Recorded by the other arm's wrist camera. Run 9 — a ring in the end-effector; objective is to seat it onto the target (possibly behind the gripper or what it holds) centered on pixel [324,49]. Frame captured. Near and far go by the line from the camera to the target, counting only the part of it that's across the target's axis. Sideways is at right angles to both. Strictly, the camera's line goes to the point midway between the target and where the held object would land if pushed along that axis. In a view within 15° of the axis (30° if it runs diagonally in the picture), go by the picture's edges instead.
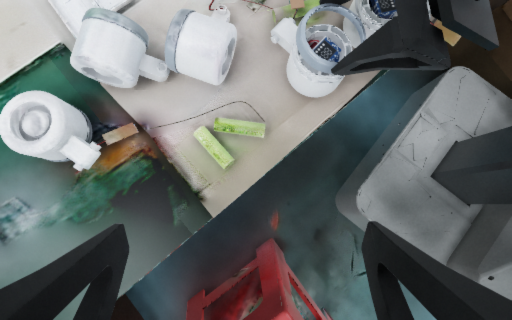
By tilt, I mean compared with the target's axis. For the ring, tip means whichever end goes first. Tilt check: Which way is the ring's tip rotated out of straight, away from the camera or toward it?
The tip is rotated 3° toward the camera.
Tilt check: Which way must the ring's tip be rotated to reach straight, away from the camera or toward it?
The tip must be rotated 3° away from the camera.
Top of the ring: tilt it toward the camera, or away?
Toward
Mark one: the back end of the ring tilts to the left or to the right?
right
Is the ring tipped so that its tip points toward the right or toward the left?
Its tip points toward the left.
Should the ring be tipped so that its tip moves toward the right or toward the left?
Its tip should move toward the right.
